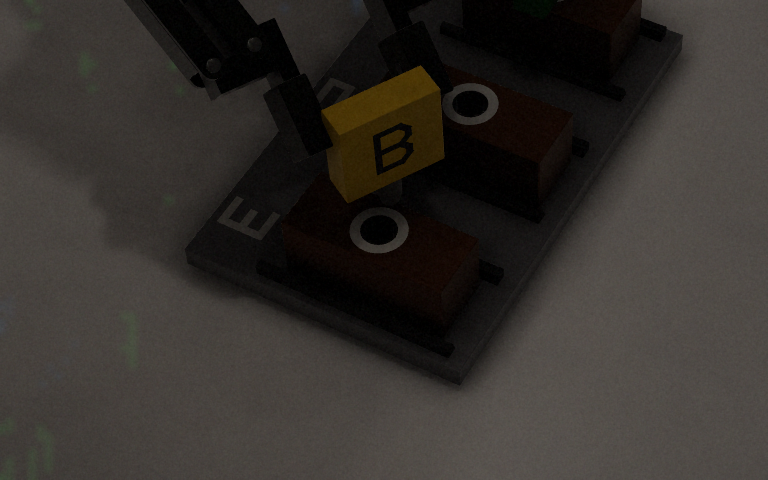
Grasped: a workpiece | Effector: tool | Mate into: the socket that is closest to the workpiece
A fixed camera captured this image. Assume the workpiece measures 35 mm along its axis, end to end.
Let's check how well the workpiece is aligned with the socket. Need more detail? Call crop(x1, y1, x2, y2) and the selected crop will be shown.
crop(340, 110, 500, 270)
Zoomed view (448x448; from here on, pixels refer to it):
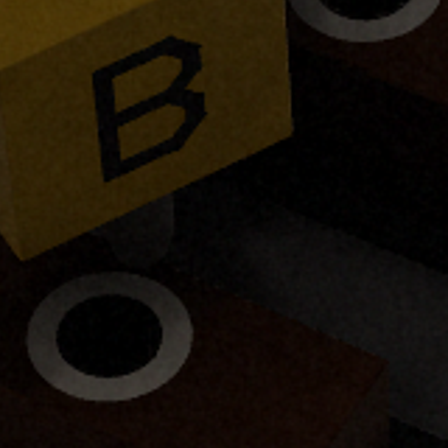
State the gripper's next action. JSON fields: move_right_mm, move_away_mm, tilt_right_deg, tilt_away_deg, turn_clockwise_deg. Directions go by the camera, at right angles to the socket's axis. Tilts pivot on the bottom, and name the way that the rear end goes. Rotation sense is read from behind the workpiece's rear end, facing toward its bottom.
{"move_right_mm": -3.3, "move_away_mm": -7.8, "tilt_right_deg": 1, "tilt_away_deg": 0, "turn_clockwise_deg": 0}
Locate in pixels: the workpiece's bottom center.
(141, 249)
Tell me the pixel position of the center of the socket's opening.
(108, 335)
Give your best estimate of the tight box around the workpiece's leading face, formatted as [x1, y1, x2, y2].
[110, 226, 171, 272]
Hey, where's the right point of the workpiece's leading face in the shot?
(171, 246)
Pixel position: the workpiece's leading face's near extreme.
(143, 272)
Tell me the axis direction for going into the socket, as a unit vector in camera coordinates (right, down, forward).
[0.05, 0.62, 0.78]
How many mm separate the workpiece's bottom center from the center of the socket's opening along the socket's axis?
1.7 mm
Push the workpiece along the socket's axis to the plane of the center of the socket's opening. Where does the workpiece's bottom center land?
(142, 261)
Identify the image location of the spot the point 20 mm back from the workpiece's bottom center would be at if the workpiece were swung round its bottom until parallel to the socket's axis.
(130, 94)
